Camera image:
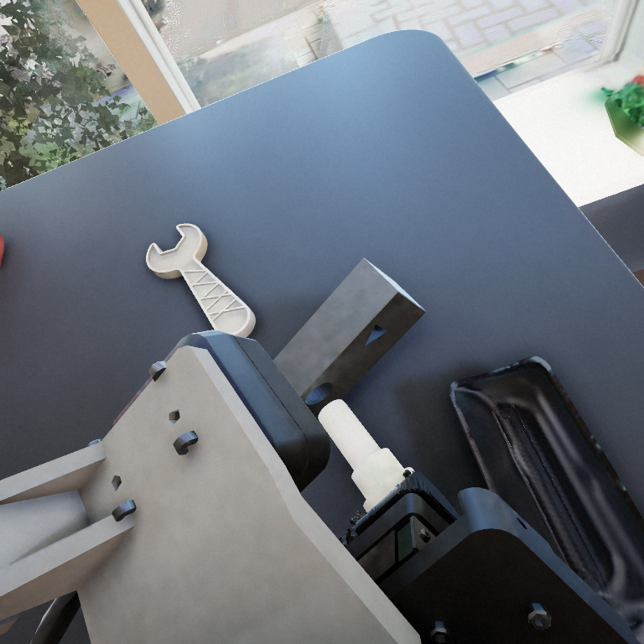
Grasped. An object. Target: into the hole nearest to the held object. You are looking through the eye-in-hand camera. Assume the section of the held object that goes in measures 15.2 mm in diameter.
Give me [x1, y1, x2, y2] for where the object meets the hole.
[250, 330, 440, 520]
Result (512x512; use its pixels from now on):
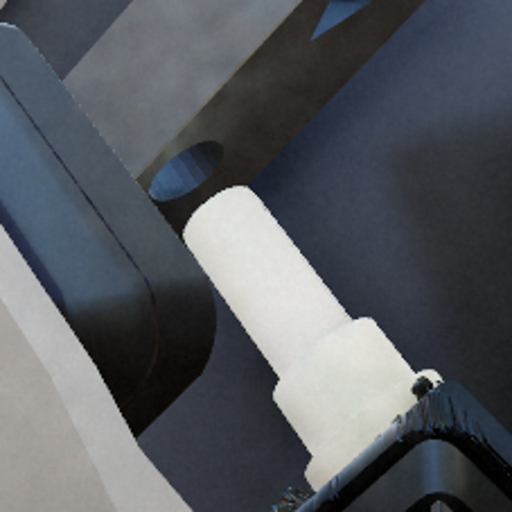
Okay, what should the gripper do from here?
Move the object 2.0 mm to the far side. Then slide it straight in.
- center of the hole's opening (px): (187, 171)
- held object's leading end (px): (216, 212)
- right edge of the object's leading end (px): (249, 186)
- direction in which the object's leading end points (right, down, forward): [-0.55, -0.65, 0.53]
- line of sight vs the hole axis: 64.6°
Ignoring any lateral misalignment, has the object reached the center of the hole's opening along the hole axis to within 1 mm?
no
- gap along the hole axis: 10.9 mm
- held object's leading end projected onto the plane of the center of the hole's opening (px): (184, 167)
